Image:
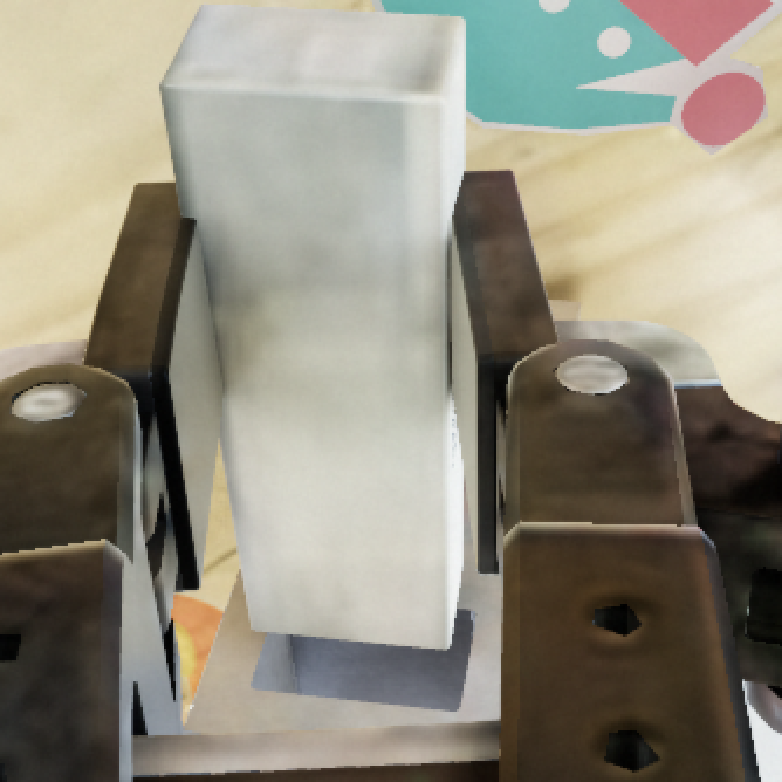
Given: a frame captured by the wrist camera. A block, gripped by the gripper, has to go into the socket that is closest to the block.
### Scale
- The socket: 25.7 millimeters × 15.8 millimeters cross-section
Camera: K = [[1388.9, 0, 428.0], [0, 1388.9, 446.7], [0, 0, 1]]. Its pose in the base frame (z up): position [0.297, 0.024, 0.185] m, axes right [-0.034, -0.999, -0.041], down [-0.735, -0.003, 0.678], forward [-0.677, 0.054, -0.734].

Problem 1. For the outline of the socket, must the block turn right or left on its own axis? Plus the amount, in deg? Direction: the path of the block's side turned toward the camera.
left, 2°
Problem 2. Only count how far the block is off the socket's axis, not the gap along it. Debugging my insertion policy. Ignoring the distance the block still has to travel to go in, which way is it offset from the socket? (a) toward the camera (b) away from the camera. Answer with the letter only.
b
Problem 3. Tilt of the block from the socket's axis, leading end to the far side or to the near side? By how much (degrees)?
far side, 2°
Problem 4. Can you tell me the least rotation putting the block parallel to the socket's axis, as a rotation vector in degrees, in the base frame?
[0, 2, 1]
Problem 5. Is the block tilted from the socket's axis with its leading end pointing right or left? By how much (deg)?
left, 1°
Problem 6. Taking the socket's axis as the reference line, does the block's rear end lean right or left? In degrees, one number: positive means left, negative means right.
-1
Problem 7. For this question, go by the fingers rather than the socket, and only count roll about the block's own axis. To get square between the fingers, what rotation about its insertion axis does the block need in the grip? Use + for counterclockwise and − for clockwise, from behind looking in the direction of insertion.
11°
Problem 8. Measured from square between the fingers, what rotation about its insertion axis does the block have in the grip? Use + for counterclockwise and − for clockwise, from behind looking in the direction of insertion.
-11°
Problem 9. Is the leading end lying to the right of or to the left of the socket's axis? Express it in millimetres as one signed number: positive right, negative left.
0
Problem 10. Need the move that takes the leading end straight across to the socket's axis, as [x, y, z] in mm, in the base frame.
[0.0, -1.1, 6.0]
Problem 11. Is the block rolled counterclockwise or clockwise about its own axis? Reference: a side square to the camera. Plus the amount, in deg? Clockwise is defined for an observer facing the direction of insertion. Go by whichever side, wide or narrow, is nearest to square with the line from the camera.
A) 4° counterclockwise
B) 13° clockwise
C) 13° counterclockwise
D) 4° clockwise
B
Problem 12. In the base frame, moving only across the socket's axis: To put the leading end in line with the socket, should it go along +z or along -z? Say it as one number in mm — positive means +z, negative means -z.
6
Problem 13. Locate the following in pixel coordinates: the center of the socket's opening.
(365, 649)
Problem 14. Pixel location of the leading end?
(359, 595)
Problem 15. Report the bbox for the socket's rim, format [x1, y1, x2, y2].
[248, 590, 477, 712]
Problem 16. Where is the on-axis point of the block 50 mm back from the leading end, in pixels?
(334, 278)
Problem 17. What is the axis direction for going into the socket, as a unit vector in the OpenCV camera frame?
[0.03, 0.73, 0.68]
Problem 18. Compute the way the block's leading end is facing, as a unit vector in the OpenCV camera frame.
[0.01, 0.71, 0.71]
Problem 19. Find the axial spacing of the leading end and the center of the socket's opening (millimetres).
3 mm
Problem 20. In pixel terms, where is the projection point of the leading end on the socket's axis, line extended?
(364, 633)
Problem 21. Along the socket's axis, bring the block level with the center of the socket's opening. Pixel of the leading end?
(361, 611)
